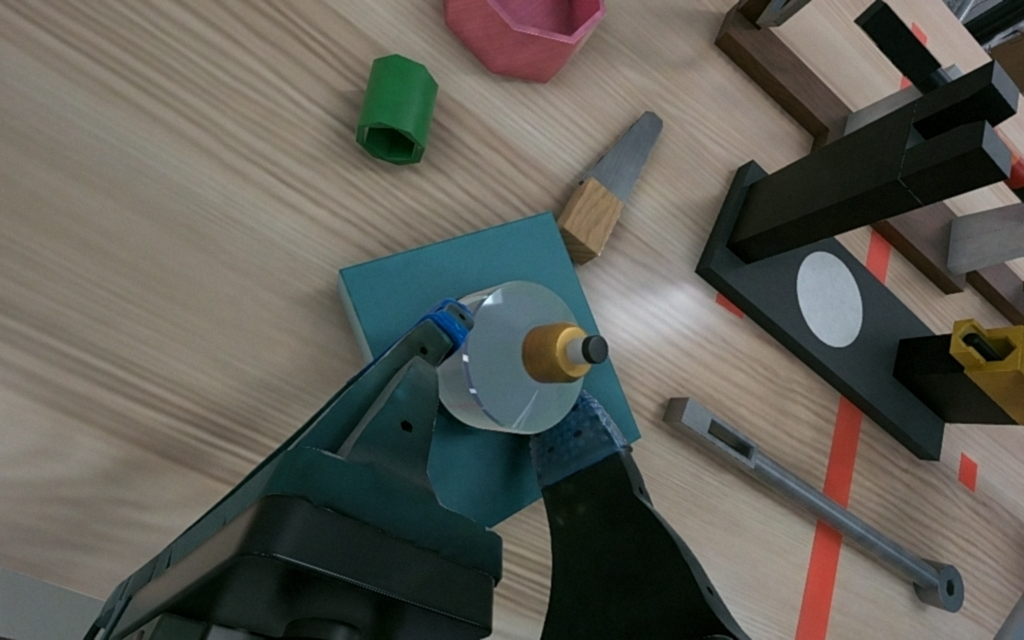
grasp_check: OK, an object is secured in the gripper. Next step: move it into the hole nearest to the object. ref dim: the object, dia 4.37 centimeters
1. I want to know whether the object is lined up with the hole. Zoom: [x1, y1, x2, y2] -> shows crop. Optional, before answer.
[330, 250, 590, 510]
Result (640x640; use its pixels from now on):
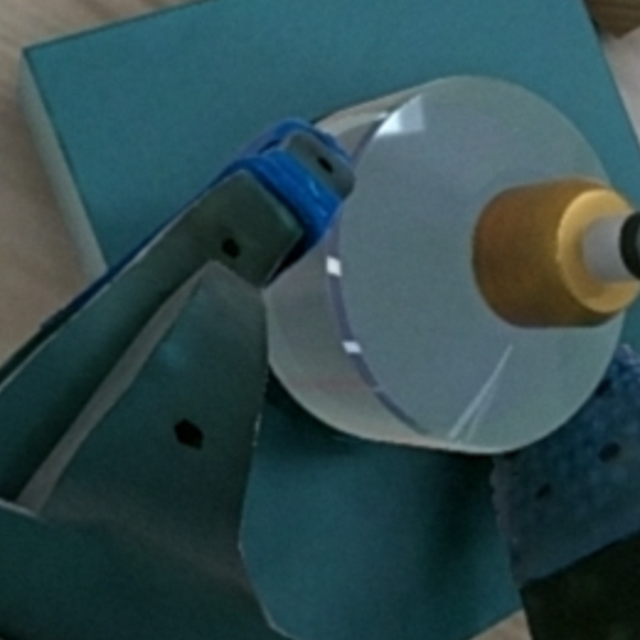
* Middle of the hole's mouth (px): [379, 272]
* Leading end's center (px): [393, 269]
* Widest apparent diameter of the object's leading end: 334 px
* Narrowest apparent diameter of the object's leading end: 279 px
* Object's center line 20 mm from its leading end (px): [486, 260]
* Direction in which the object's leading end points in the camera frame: [-0.58, 0.12, 0.80]
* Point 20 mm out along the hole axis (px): [434, 257]
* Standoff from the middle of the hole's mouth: 5.4 mm
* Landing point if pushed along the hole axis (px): [380, 273]

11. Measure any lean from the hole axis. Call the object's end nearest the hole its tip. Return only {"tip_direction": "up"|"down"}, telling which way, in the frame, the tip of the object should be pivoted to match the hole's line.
{"tip_direction": "down"}

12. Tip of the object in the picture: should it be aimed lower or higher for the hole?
lower

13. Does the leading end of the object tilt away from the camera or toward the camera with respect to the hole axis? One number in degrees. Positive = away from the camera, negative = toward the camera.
-12
